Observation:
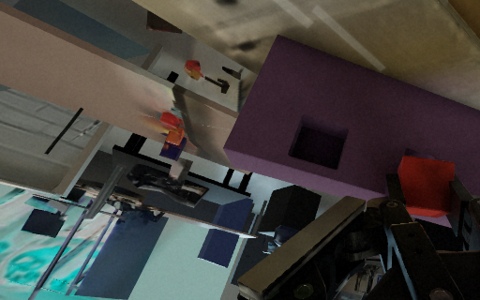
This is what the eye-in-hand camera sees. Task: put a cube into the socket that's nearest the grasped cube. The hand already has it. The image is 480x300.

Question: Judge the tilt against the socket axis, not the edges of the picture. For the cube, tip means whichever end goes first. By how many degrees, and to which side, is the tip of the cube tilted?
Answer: 12.7° to the right
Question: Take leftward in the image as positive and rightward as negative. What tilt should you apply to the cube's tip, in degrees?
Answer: 12.7°
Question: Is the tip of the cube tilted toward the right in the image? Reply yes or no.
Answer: yes
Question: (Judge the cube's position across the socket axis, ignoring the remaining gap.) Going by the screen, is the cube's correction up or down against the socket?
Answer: The correction is up on the screen.
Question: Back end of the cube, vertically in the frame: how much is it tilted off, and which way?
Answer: 5.0°, down
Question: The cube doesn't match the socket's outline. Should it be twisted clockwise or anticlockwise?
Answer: clockwise
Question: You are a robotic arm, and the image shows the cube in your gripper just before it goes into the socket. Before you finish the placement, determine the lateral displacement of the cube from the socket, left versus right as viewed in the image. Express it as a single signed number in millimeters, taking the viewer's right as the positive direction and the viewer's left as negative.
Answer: -7.8 mm
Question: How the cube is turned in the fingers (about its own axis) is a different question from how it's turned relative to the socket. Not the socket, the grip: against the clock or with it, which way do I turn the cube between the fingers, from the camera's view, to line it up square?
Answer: against
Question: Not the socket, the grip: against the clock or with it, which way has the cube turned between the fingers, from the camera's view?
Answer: with
